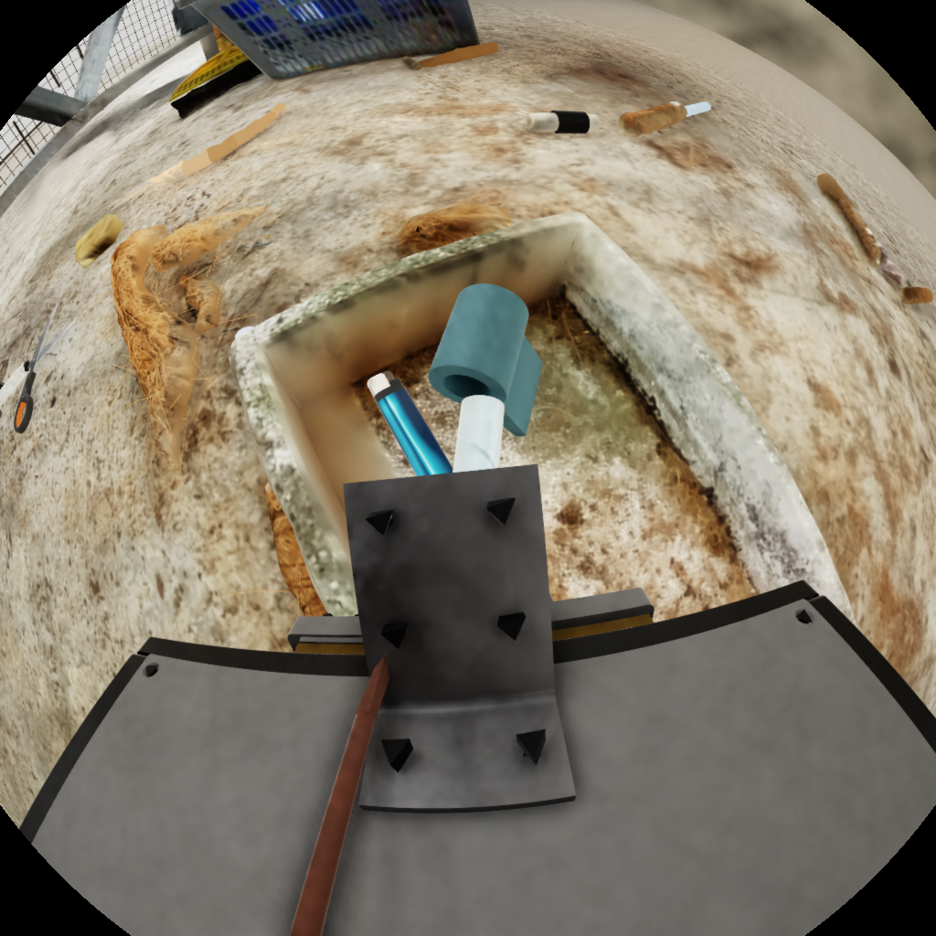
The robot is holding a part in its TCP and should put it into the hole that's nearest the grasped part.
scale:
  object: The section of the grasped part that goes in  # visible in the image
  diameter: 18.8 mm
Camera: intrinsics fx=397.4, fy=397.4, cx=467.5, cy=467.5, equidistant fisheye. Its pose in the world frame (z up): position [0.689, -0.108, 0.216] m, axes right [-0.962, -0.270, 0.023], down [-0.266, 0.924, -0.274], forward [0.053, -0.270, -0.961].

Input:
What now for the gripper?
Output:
Swing the part's tail end 10° left, pivoting on its leading end. Move the part 8.9 mm left and 2.4 mm toward the camera. Then push it straight in.

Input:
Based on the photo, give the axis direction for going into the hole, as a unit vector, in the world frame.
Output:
[0.00, -1.00, 0.00]

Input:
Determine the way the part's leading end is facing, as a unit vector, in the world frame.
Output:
[0.17, -0.99, 0.01]

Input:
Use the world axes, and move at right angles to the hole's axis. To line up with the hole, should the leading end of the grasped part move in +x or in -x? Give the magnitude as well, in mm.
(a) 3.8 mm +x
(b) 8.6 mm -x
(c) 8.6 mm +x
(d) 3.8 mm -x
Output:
c
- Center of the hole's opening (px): (466, 388)
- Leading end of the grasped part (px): (483, 404)
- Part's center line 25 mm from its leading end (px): (477, 458)
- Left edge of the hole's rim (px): (442, 381)
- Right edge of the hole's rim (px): (490, 395)
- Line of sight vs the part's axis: 65°
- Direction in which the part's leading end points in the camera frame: [0.11, -0.96, 0.26]
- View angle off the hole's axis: 63°
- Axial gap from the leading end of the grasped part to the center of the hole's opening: 4.0 mm
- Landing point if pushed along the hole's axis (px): (485, 396)
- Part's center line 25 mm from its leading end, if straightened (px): (467, 456)
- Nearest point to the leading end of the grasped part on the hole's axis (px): (464, 396)
